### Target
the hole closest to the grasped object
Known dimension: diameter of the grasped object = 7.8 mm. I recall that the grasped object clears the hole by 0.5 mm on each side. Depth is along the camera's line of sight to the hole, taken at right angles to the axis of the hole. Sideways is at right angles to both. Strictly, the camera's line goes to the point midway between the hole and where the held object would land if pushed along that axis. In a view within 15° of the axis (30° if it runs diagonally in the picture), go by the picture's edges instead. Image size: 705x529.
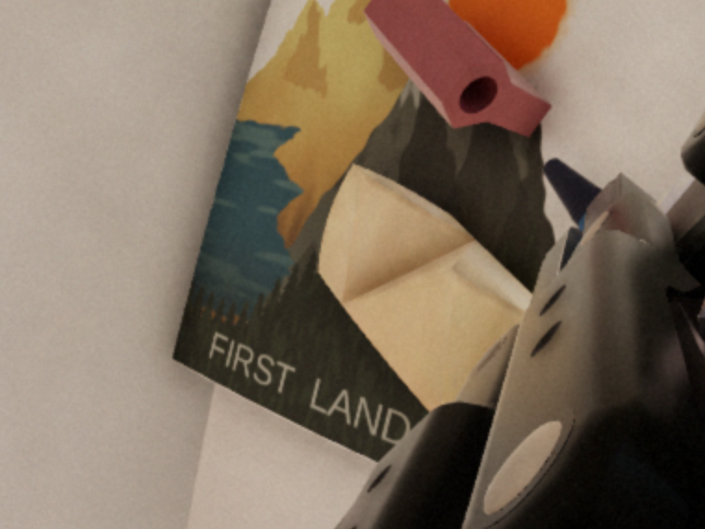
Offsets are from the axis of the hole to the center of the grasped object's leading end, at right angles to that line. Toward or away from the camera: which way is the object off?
Toward the camera

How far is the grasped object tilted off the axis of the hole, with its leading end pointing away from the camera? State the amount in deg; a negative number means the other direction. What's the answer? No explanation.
-4.8

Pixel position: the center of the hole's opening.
(478, 95)

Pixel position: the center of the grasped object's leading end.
(549, 164)

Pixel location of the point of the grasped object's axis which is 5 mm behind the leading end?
(567, 183)

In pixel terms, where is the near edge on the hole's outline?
(468, 84)

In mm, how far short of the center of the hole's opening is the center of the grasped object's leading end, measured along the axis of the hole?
28.6 mm

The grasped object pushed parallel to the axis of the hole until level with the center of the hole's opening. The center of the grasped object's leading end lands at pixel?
(463, 72)

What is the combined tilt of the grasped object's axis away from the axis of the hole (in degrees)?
4.8°
